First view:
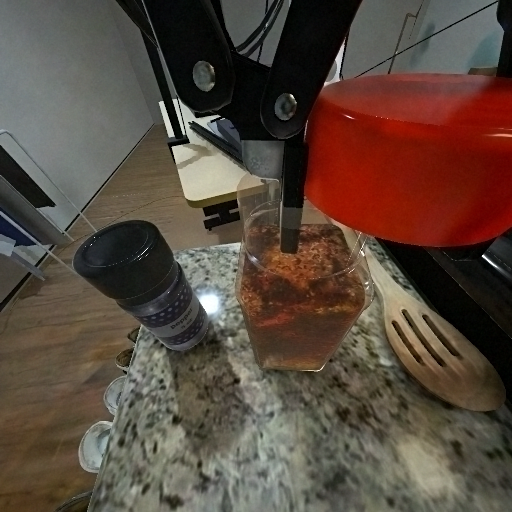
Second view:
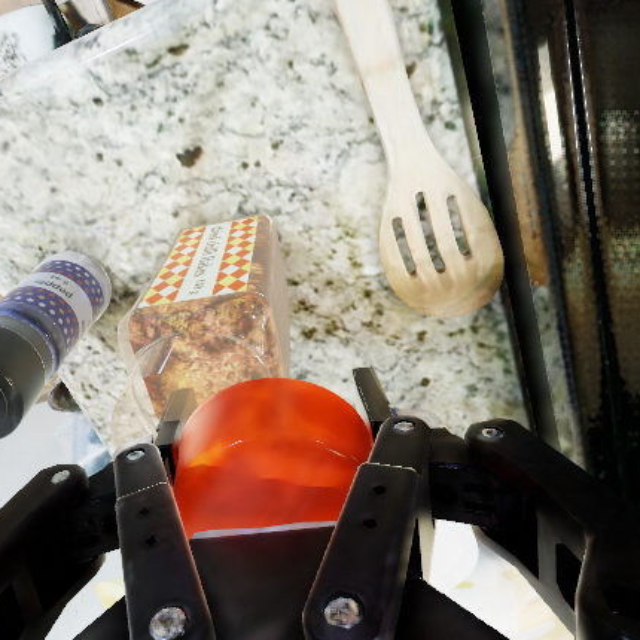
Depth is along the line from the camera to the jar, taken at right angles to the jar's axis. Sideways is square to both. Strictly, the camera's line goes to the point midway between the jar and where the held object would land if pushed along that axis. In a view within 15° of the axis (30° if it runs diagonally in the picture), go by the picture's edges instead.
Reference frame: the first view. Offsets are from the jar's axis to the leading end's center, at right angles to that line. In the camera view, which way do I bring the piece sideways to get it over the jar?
To the left
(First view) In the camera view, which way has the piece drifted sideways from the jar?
To the right
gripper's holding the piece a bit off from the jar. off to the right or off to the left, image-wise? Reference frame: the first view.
to the right
